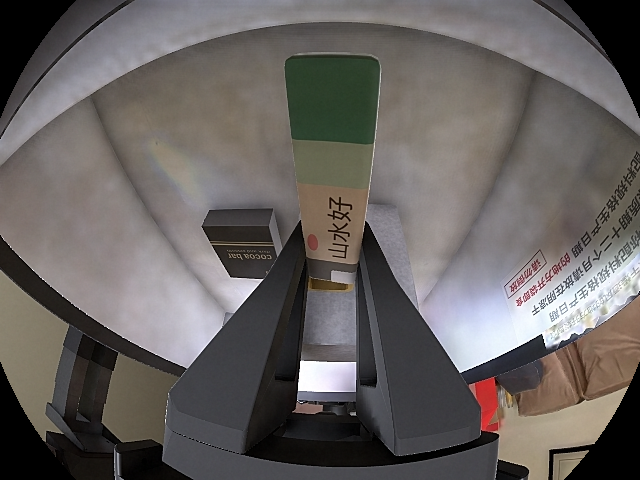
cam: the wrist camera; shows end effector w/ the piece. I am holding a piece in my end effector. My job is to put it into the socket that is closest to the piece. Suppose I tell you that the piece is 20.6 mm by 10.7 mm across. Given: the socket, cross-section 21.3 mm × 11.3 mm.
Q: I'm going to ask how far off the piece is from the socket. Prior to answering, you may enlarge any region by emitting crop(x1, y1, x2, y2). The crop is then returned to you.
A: crop(220, 100, 500, 380)
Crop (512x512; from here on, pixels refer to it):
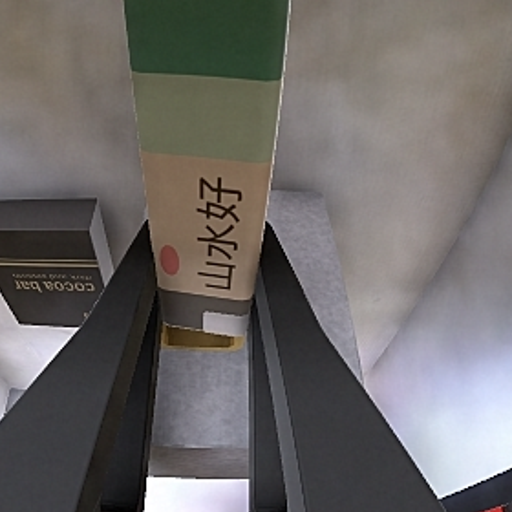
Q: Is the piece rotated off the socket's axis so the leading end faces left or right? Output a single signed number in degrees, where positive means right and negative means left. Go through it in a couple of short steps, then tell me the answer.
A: Leading end at (206, 317)
50 mm back along its center line: (208, 139)
If it were straight, that would be at (210, 140)
The difference has a component of 1.3 px left
At about 6.58 px/mm, that's 1.3 / 6.58 = 0.2 mm
Its back end leans asin(0.2 / 50) = 0° that way
Final answer: 0
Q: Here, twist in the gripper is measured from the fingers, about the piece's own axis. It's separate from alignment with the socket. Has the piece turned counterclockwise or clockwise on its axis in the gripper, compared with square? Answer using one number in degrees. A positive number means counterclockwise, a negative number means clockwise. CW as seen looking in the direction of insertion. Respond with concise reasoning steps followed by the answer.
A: Across its leading end, its midline runs from (166, 311) to (247, 323)
Square in the fingers, that would run from (165, 316) to (247, 319)
So it's rolled about 8° clockwise
Final answer: -8
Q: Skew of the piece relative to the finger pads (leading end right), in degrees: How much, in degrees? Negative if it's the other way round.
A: 0
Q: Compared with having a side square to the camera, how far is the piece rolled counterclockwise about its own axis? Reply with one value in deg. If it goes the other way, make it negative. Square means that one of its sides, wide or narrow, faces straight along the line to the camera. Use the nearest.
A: -9
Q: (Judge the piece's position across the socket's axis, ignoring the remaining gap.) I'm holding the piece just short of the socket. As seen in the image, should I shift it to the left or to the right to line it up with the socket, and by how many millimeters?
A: To the left, 1.8 mm
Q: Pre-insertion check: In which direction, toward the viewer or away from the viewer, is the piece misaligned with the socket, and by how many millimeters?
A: Toward the viewer, 6.7 mm
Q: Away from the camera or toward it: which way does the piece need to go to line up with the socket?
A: away
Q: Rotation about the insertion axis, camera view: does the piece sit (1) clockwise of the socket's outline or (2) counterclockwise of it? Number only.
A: 1
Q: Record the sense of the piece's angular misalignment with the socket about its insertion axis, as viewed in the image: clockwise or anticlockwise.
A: clockwise
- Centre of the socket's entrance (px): (199, 329)
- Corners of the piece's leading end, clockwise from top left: (170, 296), (249, 307), (244, 340), (162, 328)
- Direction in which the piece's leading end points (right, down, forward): [0.03, 0.65, 0.76]
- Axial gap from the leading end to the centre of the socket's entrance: 17.0 mm
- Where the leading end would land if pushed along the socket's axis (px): (205, 350)
